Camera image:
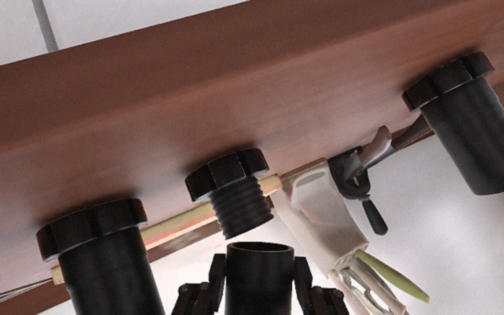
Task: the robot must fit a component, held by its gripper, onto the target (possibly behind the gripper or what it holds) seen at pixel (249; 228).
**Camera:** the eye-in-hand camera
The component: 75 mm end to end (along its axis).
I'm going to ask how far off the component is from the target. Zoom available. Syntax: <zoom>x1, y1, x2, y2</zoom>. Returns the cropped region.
<zoom>190, 135, 370, 315</zoom>
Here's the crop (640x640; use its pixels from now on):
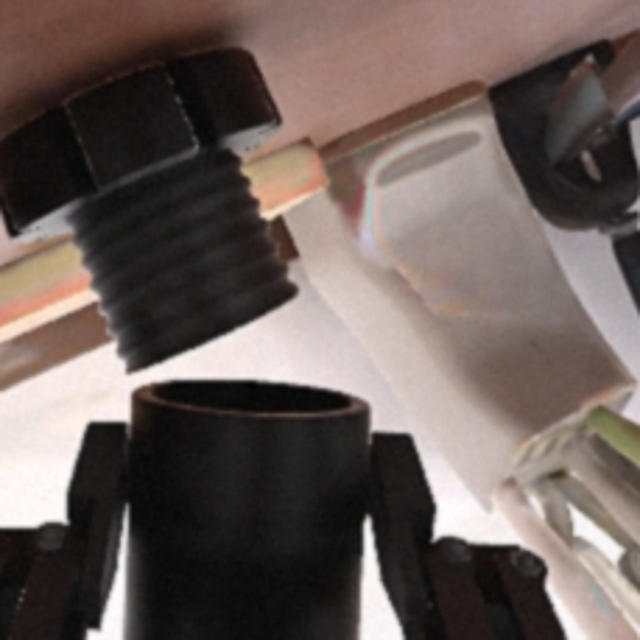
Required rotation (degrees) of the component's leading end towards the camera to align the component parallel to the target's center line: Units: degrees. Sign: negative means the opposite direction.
-2
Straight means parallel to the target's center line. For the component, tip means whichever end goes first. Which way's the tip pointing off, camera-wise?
Toward the camera.
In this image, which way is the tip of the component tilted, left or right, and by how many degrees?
Right, 26 degrees
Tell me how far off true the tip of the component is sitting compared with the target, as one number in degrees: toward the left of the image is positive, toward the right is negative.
-26°
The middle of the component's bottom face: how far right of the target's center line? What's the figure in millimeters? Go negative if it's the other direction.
1.9
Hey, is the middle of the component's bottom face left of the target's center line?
No
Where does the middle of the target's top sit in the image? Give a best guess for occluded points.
(213, 334)
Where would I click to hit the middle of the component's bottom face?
(250, 395)
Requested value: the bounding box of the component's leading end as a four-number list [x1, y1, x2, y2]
[131, 378, 371, 417]
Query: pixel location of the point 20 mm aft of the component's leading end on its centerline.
(245, 512)
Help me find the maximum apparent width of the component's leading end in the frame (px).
240
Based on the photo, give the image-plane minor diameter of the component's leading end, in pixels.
37
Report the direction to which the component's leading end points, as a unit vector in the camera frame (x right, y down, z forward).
[0.05, -0.98, 0.17]
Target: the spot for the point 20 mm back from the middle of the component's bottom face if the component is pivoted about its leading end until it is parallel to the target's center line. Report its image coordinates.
(296, 503)
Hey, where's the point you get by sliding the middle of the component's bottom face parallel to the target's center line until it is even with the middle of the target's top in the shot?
(223, 329)
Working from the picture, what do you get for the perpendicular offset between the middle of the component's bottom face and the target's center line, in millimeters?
2.0
